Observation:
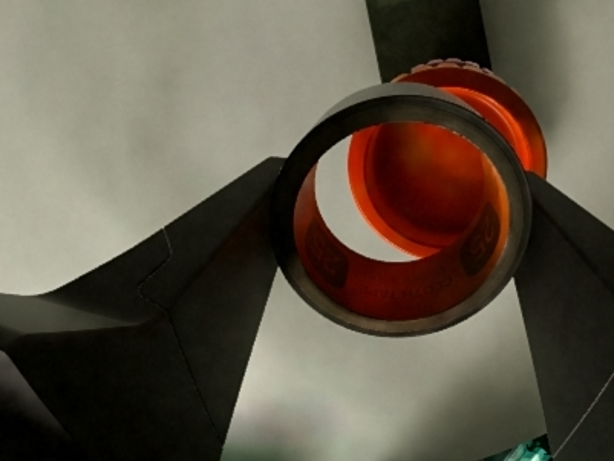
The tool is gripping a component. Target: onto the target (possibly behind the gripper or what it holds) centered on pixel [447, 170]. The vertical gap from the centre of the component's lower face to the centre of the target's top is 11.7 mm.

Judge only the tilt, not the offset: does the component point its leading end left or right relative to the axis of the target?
left
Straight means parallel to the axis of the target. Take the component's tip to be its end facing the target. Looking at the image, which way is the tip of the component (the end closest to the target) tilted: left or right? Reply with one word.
left
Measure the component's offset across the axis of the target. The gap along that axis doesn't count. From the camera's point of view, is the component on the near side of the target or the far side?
The far side.
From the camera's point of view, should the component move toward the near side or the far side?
Toward the near side.
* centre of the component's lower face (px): (399, 185)
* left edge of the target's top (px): (346, 152)
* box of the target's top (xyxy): [346, 67, 547, 263]
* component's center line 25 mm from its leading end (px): (404, 228)
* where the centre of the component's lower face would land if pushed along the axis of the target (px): (404, 172)
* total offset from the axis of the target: 10 mm
